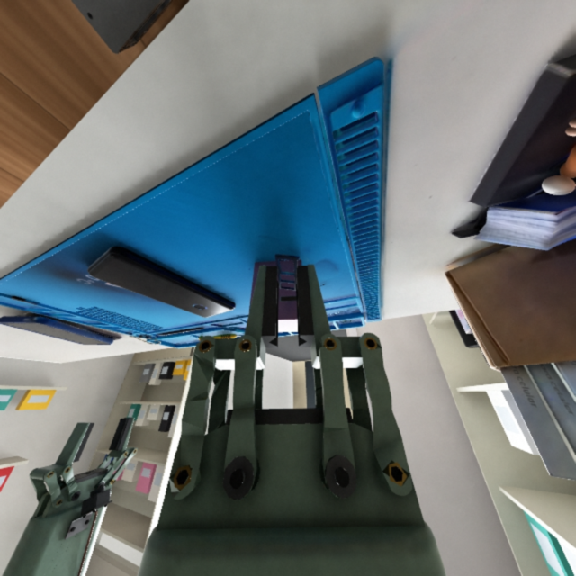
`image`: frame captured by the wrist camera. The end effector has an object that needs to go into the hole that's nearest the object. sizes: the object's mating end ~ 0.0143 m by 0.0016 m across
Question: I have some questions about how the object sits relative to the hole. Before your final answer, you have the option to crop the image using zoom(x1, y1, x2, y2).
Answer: zoom(240, 230, 350, 340)
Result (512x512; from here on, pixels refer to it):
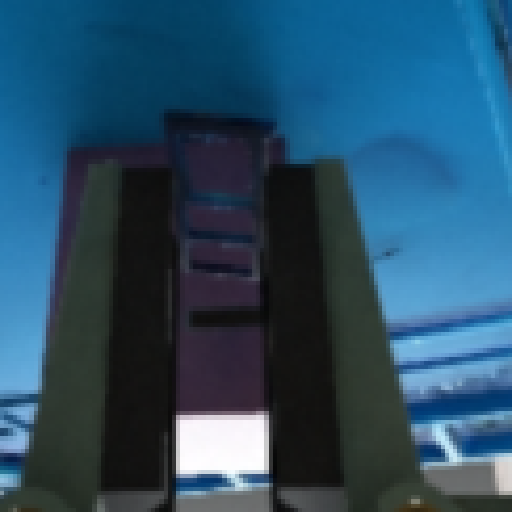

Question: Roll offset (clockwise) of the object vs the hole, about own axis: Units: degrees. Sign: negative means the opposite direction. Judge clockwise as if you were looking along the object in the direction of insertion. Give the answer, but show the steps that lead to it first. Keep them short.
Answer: Across its leading end, its midline runs from x=182, y=268 to x=262, y=276
Matched to the hole, that would run from x=182, y=273 to x=262, y=271
So it's rolled about 9° clockwise
Final answer: 9

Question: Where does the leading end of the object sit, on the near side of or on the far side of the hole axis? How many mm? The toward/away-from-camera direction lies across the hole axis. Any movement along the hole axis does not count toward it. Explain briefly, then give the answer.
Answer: Leading end at x=222, y=272, hole at x=231, y=317
Gap along the axis ≈ 30.8 mm
Pushed straight in, it lands at x=236, y=347
Its miss has a component of 30.5 px to the near side
Scale that way ≈ 4.39 px/mm
Offset = 30.5 / 4.39 = 6.9 mm
Final answer: Near side, 6.9 mm

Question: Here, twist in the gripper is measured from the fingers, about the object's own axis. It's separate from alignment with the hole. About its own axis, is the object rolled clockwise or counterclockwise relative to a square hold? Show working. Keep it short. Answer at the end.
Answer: Across its leading end, its midline runs from x=182, y=268 to x=262, y=276
Square in the fingers, that would run from x=182, y=273 to x=262, y=270
So it's rolled about 10° clockwise
Final answer: Clockwise

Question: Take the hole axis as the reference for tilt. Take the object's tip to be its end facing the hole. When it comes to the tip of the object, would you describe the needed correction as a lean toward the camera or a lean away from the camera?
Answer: Away

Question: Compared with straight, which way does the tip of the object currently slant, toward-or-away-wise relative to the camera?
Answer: Toward the camera

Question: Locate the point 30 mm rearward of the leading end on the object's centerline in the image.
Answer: x=213, y=155

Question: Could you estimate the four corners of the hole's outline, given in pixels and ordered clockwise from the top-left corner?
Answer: x=190, y=309, x=272, y=306, x=272, y=325, x=190, y=328

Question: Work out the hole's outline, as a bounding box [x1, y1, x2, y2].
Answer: [190, 306, 272, 328]

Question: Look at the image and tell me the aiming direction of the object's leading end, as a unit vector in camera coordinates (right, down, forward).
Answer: [0.04, 0.56, 0.83]
